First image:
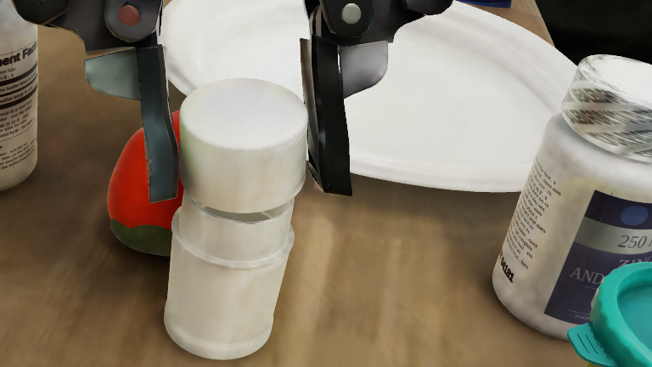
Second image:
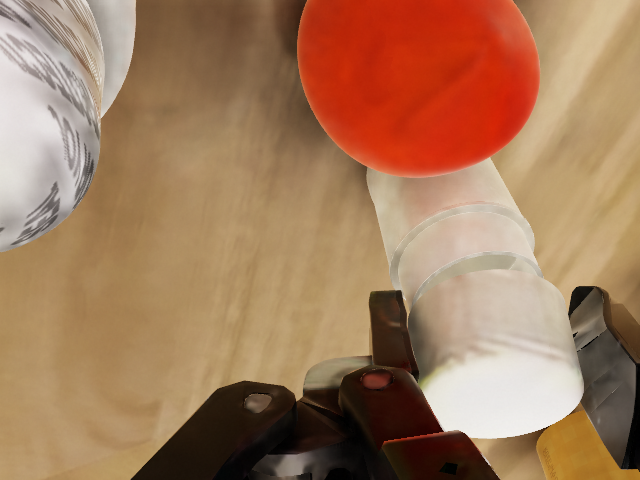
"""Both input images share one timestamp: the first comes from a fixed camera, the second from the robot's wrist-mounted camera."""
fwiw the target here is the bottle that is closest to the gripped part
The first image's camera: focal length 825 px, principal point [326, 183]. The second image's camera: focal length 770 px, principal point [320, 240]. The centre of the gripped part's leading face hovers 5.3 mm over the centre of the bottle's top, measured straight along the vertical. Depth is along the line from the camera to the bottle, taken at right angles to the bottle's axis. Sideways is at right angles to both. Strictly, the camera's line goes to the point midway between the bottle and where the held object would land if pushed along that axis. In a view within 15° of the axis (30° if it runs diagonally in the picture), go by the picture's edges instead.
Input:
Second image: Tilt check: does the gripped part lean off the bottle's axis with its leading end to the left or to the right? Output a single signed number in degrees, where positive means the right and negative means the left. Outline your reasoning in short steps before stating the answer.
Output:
Leading end at [485, 318]
20 mm back along its center line: [500, 403]
If it were straight, that would be at [515, 397]
The difference has a component of 15.7 px to the left
At about 5.26 px/mm, that's 15.7 / 5.26 = 3.0 mm
Its tail end leans asin(3.0 / 20) = 9° that way, so its leading end points to the right
Answer: 9
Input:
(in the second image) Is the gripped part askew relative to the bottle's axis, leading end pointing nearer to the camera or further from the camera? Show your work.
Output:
If it were straight, the gripped part would be seen about 53° from end-on
It's seen about 56° from end-on
Its tail end leans 56 - 53 = 3° further from the camera, so its leading end points nearer to the camera
Answer: nearer
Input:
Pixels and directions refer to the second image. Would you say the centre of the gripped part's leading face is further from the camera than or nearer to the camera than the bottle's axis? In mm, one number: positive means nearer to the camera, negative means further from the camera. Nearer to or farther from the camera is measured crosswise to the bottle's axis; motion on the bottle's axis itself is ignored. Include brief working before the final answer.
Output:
The second image: leading end at [485, 318], bottle at [477, 301]
The first image: leading end at [243, 173], bottle at [240, 190]
Let g be the gap along the axis, d the offset away from the second image's camera, and s the offset to the right in the second image
s ≈ 0.3 mm
In the second image it looks 4.0 mm out along the axis: 0.78 g + 0.62 d = 4.0
In the first image it looks 4.7 mm out along the axis: 0.84 g - 0.46 d + 0.28 s = 4.7
Solving: g = 5.3 mm, d = -0.3 mm
Answer: 0.3
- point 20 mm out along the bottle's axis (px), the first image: [250, 124]
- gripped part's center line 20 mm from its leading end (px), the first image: [243, 108]
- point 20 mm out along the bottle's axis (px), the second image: [505, 376]
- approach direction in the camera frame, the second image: [-0.13, -0.69, 0.72]
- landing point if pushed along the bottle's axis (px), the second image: [478, 299]
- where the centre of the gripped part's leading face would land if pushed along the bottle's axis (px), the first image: [240, 189]
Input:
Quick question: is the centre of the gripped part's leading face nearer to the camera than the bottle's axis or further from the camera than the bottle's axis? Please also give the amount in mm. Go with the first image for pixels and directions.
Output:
further, 0.4 mm
